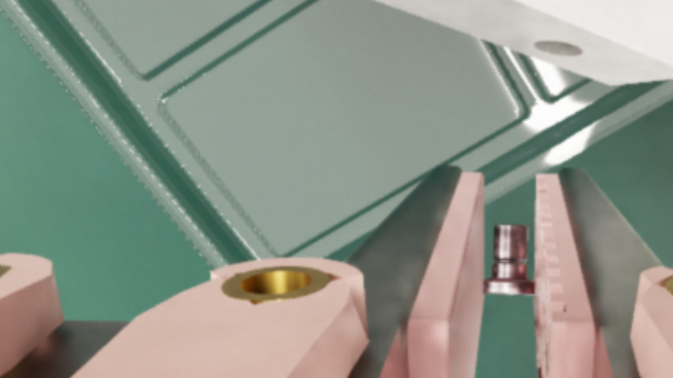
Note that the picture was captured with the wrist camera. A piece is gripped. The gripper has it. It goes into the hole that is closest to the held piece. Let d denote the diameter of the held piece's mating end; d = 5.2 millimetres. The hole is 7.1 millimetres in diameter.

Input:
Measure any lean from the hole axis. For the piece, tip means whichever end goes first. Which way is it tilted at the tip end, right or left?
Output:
left

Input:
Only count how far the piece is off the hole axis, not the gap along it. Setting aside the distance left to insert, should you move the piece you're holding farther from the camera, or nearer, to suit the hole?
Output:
Nearer

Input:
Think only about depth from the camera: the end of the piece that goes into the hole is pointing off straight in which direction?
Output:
Away from the camera

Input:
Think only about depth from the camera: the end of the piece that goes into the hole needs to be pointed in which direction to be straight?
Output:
Toward the camera

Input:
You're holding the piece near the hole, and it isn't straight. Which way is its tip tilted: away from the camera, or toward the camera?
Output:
away

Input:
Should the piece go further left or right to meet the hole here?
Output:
right

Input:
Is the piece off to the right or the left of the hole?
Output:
It's off to the left.

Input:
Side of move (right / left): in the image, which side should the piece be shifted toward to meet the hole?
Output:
Right
